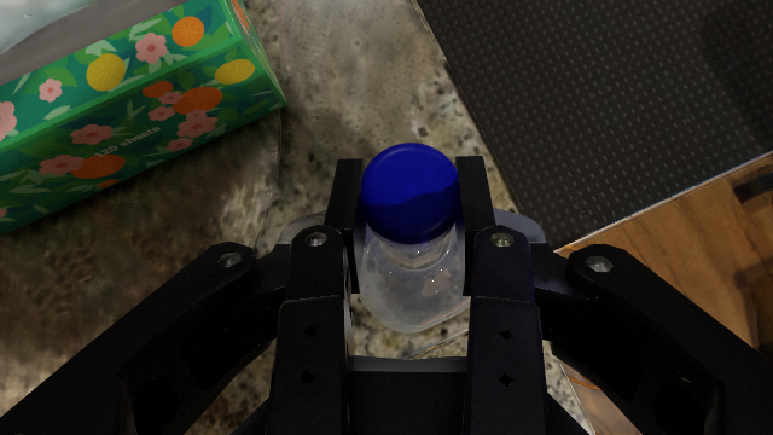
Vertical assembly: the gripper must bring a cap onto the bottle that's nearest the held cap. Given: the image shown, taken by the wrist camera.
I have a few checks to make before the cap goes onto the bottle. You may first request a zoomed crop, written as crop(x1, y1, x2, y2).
crop(320, 90, 520, 290)
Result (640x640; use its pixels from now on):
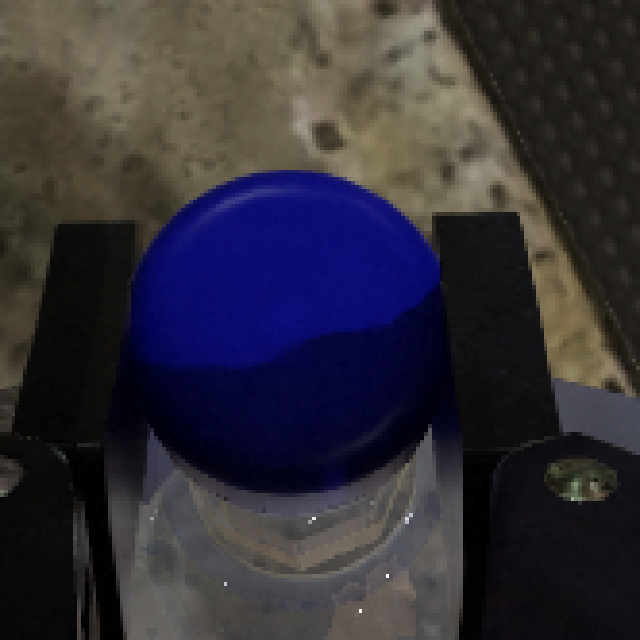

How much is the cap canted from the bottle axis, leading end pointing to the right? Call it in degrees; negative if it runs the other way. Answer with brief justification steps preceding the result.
Leading end at (290, 369)
20 mm back along its center line: (287, 322)
If it were straight, that would be at (281, 322)
The difference has a component of 5.6 px to the right
At about 11.68 px/mm, that's 5.6 / 11.68 = 0.5 mm
Its top leans asin(0.5 / 20) = 1° that way, so its leading end points to the left
Answer: -1

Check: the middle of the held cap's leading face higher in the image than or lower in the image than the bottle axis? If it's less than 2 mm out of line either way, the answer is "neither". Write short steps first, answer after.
Leading end at (290, 369), bottle at (297, 438)
Gap along the axis ≈ 7.5 mm
Pushed straight on, it lands at (292, 384)
Its miss has a component of 54.7 px toward the top of the picture
Scale that way ≈ 9.63 px/mm
Offset = 54.7 / 9.63 = 5.7 mm
Answer: higher

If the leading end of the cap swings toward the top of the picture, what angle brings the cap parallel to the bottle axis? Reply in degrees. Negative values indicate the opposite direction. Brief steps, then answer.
Leading end at (290, 369)
20 mm back along its center line: (287, 322)
If it were straight, that would be at (281, 322)
The difference has a component of 0.2 px toward the bottom of the picture
At about 11.38 px/mm, that's 0.2 / 11.38 = 0.0 mm
Its top leans asin(0.0 / 20) = 0° that way
Answer: 0
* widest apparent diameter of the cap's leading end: 299 px
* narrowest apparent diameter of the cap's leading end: 290 px
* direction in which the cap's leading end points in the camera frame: [0.06, 0.18, 0.98]
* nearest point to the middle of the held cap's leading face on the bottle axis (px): (294, 426)
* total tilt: 1°
